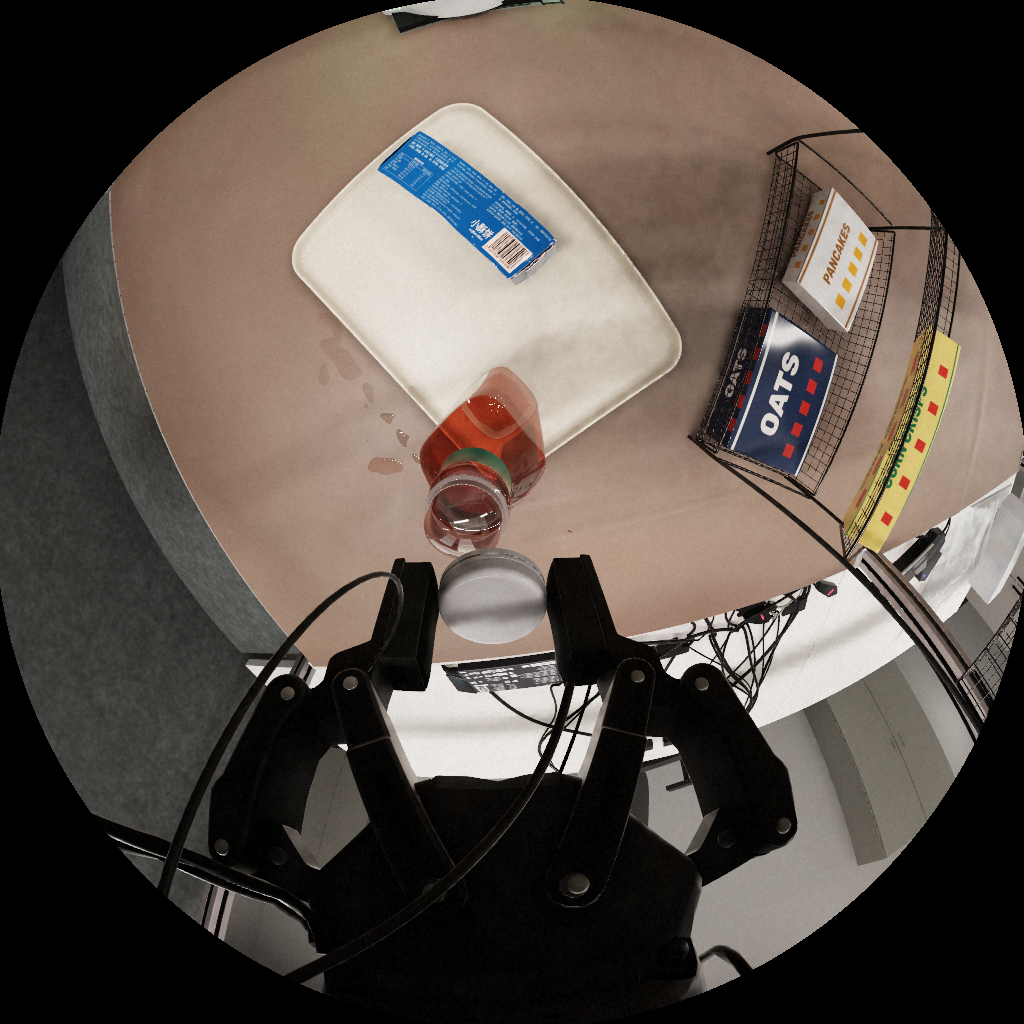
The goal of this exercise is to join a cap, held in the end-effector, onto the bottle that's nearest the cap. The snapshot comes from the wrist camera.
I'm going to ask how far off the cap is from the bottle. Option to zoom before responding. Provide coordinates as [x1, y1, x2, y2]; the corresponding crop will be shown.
[340, 440, 600, 700]
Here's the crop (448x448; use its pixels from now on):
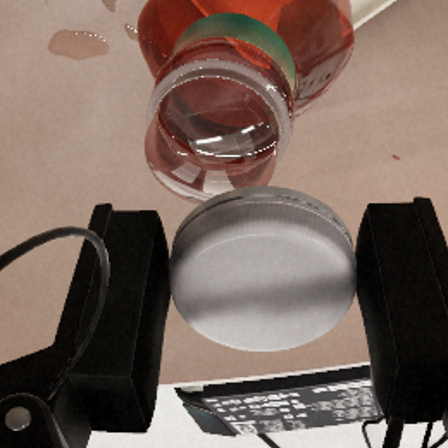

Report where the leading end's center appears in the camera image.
(262, 258)

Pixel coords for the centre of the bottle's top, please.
(209, 155)

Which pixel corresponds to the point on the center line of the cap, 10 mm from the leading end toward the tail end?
(263, 290)

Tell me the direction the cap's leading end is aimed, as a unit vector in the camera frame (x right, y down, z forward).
[-0.06, -0.50, 0.86]

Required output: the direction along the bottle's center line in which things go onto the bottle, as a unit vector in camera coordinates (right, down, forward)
[0.04, -0.51, 0.86]

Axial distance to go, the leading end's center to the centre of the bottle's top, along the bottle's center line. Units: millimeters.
33.5 mm

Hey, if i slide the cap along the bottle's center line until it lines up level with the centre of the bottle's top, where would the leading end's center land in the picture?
(272, 171)

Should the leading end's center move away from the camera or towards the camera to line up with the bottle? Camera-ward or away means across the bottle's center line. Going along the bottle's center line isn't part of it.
towards

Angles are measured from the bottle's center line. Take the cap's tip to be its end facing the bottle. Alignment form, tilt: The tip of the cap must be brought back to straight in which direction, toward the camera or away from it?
The tip must be brought back 2° toward the camera.

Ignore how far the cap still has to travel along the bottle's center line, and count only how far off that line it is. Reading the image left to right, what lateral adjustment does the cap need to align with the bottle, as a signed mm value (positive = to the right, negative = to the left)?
-17.2 mm

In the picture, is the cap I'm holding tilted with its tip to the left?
Yes
